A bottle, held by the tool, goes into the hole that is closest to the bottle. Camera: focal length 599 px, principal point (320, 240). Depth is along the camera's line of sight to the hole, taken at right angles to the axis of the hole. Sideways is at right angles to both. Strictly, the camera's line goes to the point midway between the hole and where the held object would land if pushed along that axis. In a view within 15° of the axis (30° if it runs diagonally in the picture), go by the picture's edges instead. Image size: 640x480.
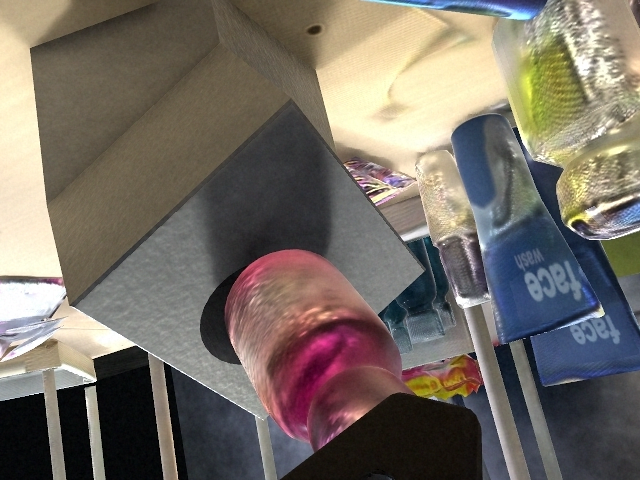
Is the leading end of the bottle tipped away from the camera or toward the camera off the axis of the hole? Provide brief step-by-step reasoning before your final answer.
If it were straight, the bottle would be seen about 44° from end-on
It's seen about 30° from end-on
Its back end leans 44 - 30 = 14° toward the camera, so its leading end points away from the camera
=> Away
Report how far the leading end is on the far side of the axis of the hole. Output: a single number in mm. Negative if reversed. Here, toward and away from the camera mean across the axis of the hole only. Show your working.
Leading end at (283, 302), hole at (263, 313)
Gap along the axis ≈ 3.5 mm
Pushed straight in, it lands at (278, 295)
Its miss has a component of 6.9 px toward the camera
Scale that way ≈ 2.69 px/mm
Offset = 6.9 / 2.69 = 2.6 mm
=> -2.6
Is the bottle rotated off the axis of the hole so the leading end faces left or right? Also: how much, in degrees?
Right, 1°
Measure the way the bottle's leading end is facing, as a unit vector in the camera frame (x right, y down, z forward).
[-0.33, -0.32, 0.89]
